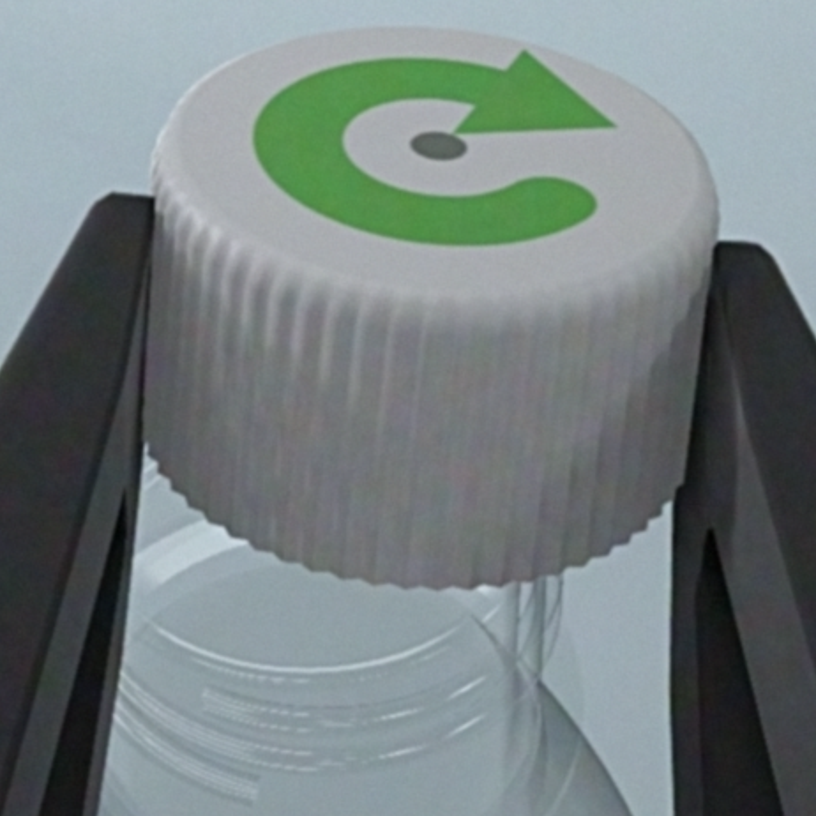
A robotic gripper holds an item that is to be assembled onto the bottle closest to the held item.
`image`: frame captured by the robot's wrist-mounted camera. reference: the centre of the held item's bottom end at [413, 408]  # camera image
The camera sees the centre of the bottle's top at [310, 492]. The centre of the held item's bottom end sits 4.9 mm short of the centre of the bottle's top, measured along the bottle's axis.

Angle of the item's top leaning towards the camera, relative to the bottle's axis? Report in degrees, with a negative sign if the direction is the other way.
-9

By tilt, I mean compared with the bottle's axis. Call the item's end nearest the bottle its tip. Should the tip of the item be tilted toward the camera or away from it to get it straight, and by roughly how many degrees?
Away from the camera, 9°

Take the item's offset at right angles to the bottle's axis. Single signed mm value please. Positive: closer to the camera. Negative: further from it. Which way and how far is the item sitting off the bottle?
-1.6

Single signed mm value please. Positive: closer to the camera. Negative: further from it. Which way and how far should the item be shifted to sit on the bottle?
1.6

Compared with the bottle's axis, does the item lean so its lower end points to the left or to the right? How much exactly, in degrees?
4 degrees left

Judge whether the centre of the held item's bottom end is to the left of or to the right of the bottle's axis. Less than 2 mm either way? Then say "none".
right

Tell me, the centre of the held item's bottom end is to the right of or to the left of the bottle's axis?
right
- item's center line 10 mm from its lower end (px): [428, 256]
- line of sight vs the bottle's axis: 44 degrees
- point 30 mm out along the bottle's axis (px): [305, 70]
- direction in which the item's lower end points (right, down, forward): [-0.08, 0.93, 0.35]
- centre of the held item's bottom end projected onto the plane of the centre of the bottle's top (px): [412, 471]
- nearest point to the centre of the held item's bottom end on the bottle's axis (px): [309, 428]
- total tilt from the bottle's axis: 10 degrees
